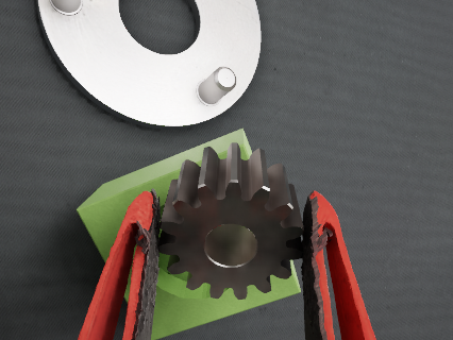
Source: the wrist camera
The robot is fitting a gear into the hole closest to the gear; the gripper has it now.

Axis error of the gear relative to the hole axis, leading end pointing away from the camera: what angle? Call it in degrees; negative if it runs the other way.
-12.2
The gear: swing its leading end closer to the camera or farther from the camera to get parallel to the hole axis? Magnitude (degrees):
12.2 degrees farther
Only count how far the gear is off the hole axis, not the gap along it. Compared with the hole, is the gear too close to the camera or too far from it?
Too close
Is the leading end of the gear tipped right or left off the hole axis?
Left
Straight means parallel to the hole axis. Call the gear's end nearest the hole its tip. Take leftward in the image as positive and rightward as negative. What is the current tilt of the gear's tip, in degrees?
2.1°
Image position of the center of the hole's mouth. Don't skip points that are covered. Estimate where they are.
(193, 250)
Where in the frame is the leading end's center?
(231, 201)
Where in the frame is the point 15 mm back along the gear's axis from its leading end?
(231, 226)
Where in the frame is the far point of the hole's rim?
(186, 298)
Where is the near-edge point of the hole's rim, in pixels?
(200, 197)
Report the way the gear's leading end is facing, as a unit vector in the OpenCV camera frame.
[0.03, -0.55, 0.83]
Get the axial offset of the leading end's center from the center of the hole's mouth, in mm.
28.5
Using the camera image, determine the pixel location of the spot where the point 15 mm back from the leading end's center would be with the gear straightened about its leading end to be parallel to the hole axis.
(231, 216)
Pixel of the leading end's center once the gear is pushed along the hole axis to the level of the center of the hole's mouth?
(232, 179)
